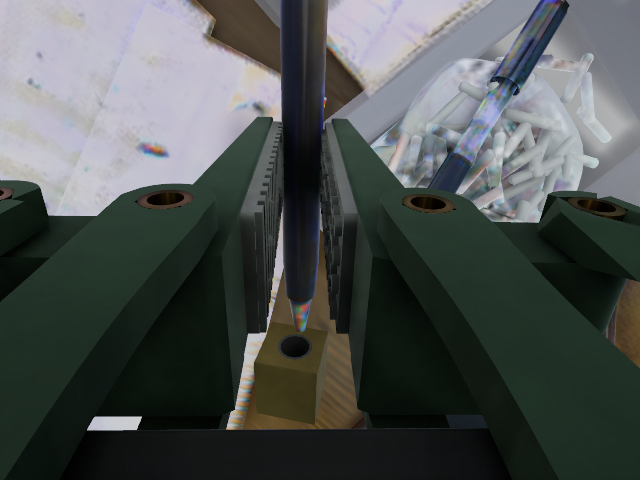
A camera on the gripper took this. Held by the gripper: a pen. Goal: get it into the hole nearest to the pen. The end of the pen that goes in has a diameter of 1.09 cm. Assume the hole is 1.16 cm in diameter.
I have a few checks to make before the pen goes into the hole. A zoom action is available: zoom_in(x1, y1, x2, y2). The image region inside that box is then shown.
zoom_in(230, 230, 410, 410)
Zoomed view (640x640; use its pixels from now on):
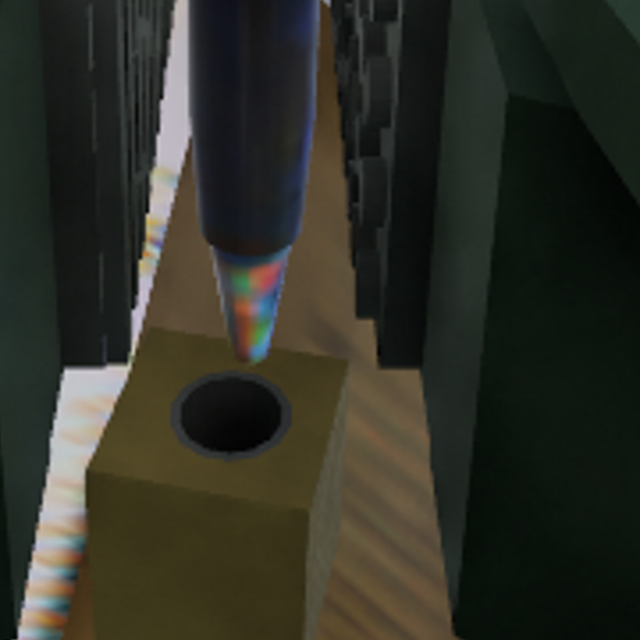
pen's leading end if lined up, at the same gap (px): (231, 339)
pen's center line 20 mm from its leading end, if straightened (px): (251, 213)

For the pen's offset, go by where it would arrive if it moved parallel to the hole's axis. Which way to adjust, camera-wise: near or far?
Far.
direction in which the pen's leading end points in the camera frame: [-0.03, 0.87, 0.50]
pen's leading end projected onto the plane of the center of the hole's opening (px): (248, 439)
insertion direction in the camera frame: [-0.03, 0.86, 0.52]
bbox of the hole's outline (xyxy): [180, 377, 281, 453]
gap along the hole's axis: 11.2 mm
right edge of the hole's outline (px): (282, 414)

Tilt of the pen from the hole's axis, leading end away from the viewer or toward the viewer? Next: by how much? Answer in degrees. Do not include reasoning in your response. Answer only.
toward, 1°
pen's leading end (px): (249, 363)
